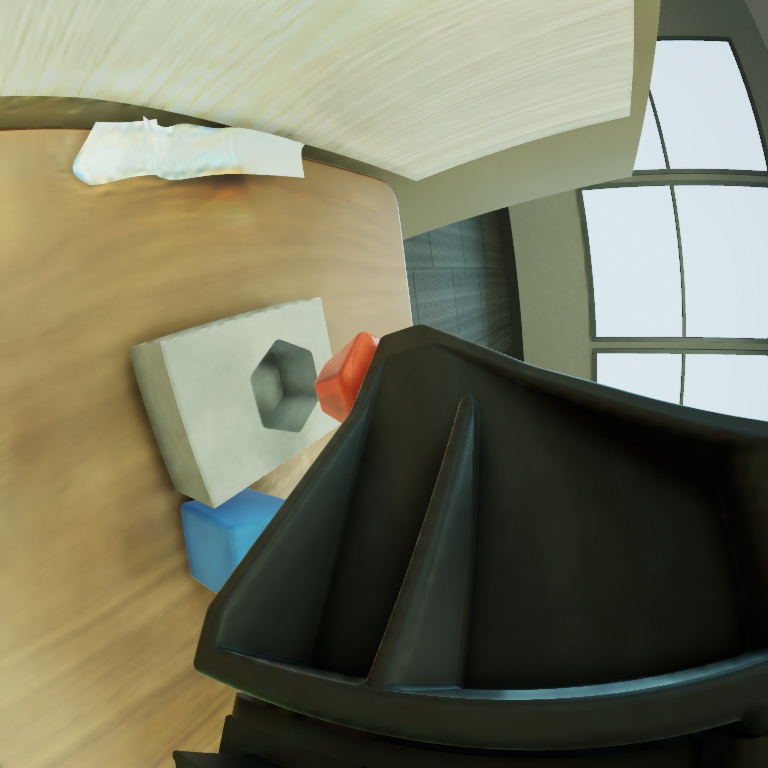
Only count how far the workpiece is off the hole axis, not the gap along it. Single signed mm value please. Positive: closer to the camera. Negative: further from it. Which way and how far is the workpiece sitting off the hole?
2
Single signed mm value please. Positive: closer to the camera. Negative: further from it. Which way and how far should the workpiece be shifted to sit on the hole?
-2
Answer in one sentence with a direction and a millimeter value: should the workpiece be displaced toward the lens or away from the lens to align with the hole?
It should be displaced 2 mm away from the lens.
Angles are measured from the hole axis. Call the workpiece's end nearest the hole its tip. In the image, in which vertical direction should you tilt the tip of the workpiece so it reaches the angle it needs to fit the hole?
Up
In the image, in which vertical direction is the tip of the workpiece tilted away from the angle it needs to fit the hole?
Down
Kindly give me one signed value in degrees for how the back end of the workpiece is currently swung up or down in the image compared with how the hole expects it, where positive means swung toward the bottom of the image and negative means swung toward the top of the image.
-5°
